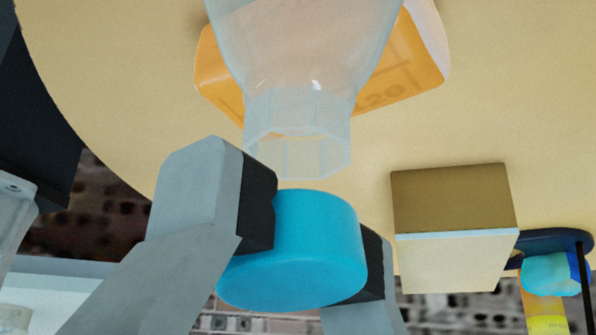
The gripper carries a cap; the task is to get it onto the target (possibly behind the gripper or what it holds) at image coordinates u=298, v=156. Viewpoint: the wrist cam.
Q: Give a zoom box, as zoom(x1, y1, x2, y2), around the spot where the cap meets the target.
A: zoom(160, 60, 430, 330)
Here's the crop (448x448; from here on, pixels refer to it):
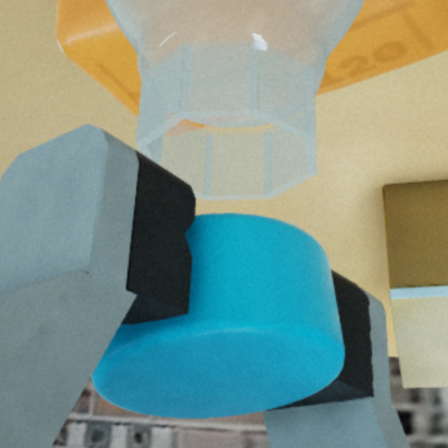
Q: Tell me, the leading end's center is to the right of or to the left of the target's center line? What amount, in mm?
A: left, 2 mm
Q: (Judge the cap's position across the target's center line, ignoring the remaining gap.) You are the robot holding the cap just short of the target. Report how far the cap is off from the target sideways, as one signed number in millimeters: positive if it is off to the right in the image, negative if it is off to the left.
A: -2 mm
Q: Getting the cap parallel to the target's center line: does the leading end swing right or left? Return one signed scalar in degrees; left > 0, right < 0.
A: -6
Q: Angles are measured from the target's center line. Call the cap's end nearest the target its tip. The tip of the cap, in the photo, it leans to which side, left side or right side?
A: left
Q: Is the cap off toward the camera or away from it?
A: away
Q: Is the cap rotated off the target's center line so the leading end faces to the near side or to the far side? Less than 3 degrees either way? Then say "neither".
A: far side
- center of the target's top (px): [229, 159]
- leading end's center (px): [210, 271]
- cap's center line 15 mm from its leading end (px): [219, 380]
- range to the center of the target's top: 11.3 cm
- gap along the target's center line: 15 mm
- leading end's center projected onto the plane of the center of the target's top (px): [214, 171]
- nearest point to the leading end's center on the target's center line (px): [225, 260]
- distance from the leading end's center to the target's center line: 4 mm
